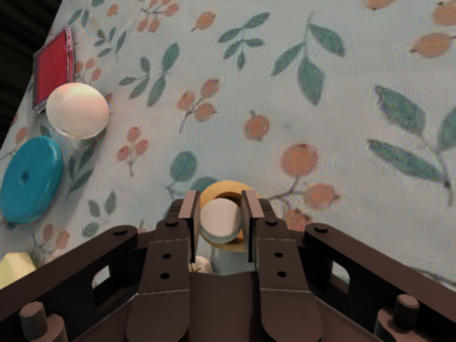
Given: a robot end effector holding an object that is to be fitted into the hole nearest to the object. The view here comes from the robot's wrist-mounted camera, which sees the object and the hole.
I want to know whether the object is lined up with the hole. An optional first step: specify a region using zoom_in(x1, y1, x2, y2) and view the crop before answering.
zoom_in(150, 160, 300, 310)
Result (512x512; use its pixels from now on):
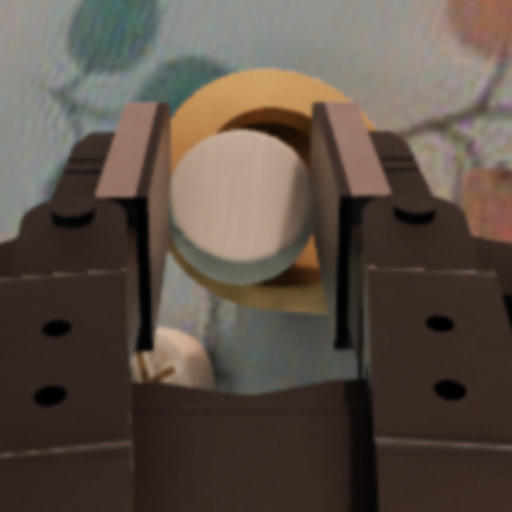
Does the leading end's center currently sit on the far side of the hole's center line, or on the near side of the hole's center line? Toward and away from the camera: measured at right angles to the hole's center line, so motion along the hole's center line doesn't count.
near side
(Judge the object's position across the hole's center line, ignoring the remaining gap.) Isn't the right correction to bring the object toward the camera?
No
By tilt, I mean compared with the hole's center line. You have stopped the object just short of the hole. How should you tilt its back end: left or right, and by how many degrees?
Right, 8°
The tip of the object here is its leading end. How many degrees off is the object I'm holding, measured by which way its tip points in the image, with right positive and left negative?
8°
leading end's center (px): (241, 217)
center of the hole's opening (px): (277, 171)
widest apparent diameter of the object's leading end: 141 px
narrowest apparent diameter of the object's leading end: 132 px
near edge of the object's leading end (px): (217, 283)
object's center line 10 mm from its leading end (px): (241, 193)
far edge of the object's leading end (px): (263, 157)
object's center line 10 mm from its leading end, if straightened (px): (249, 194)
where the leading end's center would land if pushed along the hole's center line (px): (238, 227)
